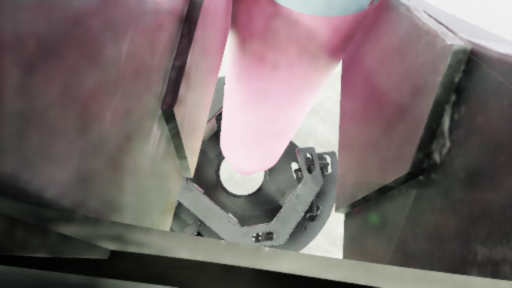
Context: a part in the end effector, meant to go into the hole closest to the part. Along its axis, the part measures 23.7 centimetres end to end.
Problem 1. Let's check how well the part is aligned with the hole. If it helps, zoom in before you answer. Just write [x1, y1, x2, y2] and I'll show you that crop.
[180, 100, 300, 220]
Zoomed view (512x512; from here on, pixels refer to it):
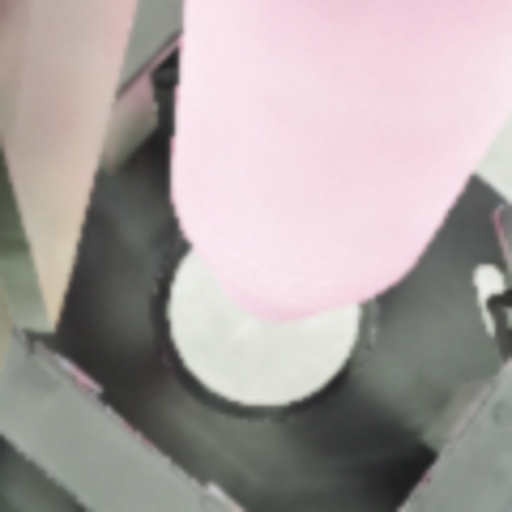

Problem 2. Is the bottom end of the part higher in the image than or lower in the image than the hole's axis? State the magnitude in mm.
higher, 5 mm

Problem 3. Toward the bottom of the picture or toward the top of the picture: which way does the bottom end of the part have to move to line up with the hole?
down

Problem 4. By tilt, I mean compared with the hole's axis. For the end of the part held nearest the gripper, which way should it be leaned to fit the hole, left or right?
left

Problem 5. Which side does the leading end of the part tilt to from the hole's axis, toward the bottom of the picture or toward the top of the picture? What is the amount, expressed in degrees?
down, 10°

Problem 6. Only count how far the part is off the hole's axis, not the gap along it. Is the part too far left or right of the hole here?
right

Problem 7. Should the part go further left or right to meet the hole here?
left

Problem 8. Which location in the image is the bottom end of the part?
(278, 266)

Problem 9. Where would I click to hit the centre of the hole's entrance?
(263, 308)

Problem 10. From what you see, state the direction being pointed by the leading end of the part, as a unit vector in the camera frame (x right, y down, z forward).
[-0.12, 0.32, 0.94]

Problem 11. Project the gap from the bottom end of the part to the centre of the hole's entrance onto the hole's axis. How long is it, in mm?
Can't tell exactly from nearly end-on: roughly 5 to 32 mm. A side view would help.

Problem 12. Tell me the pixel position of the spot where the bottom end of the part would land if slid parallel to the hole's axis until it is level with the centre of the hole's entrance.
(274, 274)
